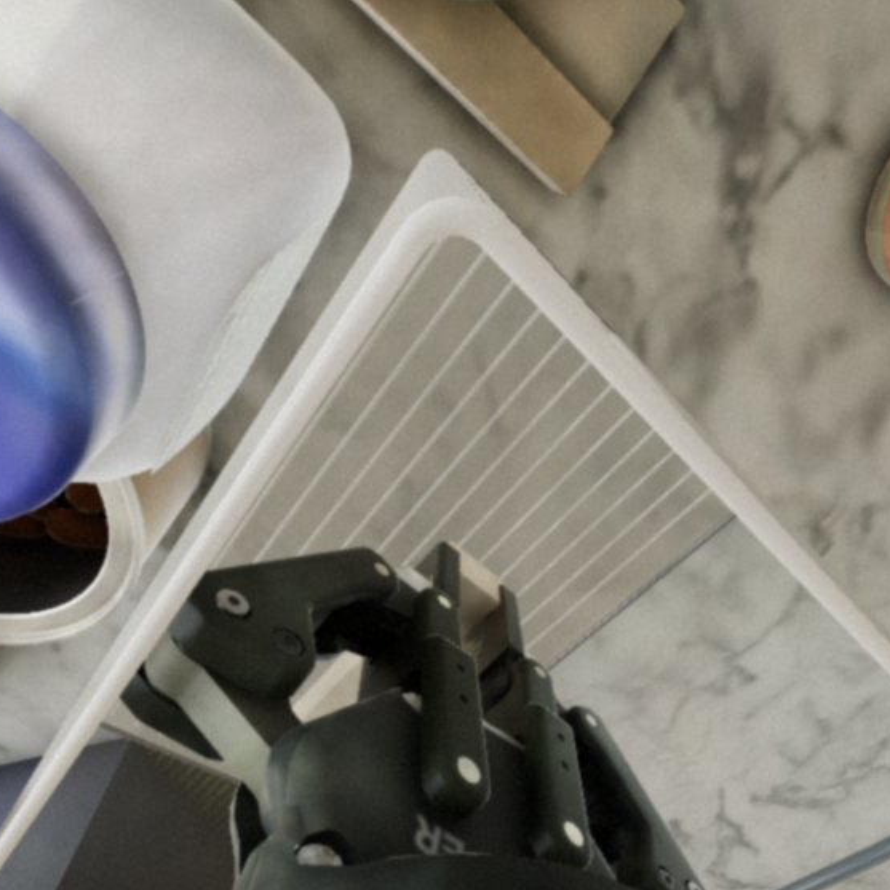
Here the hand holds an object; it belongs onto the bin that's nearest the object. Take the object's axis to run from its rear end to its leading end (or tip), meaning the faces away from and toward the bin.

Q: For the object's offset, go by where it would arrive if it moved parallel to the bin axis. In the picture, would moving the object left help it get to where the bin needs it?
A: Yes
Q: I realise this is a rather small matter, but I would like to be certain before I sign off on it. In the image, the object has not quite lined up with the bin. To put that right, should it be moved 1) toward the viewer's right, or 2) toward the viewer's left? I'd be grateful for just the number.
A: 2
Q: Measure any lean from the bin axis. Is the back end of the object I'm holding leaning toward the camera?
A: Yes.
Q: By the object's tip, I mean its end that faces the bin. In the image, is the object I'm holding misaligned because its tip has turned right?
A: Yes
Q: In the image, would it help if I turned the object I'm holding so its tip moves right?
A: No
